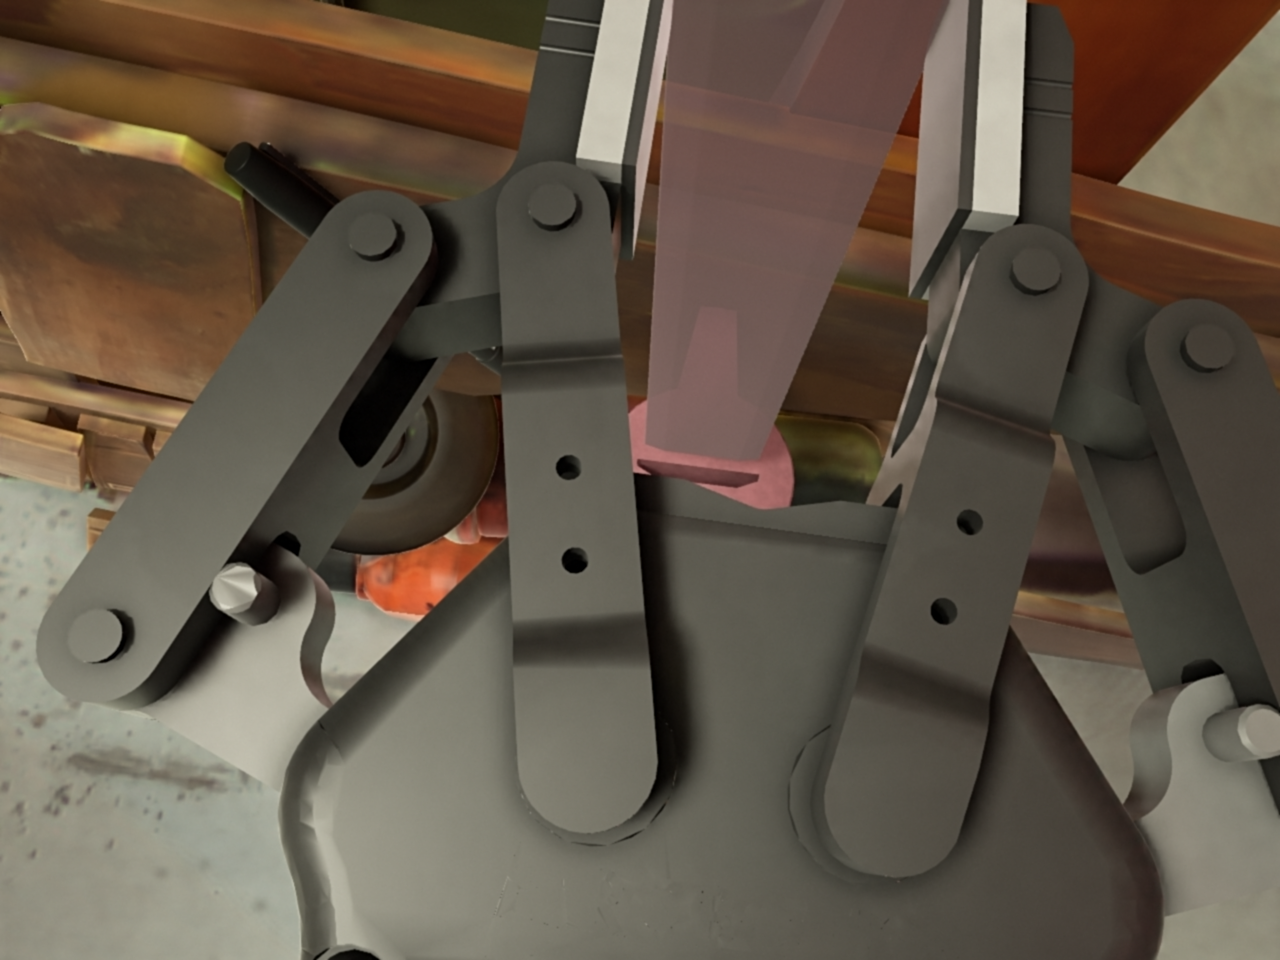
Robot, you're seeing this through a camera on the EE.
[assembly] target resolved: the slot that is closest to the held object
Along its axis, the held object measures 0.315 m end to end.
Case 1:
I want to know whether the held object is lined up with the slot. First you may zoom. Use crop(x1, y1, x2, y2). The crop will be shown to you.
crop(470, 180, 860, 570)
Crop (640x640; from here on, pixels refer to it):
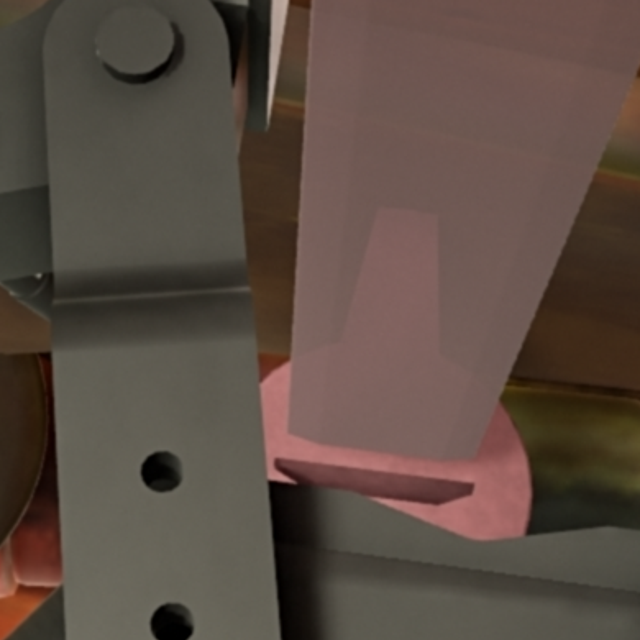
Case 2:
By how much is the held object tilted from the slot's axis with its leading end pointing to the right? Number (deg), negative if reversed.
-1
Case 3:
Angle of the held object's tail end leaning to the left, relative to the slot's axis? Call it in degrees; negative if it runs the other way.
-1
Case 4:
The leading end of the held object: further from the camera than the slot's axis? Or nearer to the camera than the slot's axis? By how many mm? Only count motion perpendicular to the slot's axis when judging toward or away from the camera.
further, 3.4 mm
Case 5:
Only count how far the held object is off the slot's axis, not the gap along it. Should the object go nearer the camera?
Yes
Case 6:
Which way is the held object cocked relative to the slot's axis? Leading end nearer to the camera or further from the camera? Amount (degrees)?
further, 5°
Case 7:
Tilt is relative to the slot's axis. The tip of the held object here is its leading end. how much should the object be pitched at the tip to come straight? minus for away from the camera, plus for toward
+5°
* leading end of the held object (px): (380, 447)
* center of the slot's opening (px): (373, 483)
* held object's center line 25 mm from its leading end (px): (389, 408)
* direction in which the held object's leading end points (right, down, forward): [-0.01, 0.24, 0.97]
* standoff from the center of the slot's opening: 10.8 mm
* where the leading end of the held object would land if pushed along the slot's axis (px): (377, 467)
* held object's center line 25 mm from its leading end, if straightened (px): (388, 395)
